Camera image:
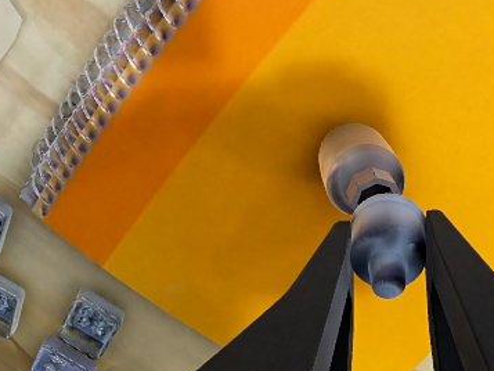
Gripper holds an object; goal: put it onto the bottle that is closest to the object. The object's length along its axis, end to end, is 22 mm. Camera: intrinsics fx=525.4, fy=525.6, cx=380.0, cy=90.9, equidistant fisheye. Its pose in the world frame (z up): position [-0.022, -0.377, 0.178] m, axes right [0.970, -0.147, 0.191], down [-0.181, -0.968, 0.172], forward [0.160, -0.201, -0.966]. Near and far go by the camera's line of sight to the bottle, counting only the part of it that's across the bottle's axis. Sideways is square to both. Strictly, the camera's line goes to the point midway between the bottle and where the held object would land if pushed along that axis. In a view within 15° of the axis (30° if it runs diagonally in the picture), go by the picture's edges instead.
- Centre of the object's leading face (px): [389, 226]
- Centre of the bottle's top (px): [377, 202]
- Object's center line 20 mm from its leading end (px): [389, 282]
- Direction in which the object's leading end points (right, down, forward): [0.01, -0.30, 0.95]
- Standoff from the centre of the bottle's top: 12.6 mm
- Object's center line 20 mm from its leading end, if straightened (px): [411, 270]
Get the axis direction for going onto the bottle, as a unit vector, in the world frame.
[0.00, 0.00, -1.00]
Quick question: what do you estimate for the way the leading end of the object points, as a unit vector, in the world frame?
[0.22, 0.10, -0.97]
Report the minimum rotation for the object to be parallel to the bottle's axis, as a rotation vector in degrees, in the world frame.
[-6, 13, 0]
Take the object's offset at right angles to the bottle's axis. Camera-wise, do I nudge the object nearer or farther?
nearer
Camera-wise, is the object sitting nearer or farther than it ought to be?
farther
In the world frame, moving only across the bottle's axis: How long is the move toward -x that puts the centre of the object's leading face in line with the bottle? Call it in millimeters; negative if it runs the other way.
0.1
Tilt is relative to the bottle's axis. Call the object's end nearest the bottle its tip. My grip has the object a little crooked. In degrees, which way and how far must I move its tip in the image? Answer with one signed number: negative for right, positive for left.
14°
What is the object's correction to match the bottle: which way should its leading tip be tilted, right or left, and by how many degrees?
Left, 14 degrees
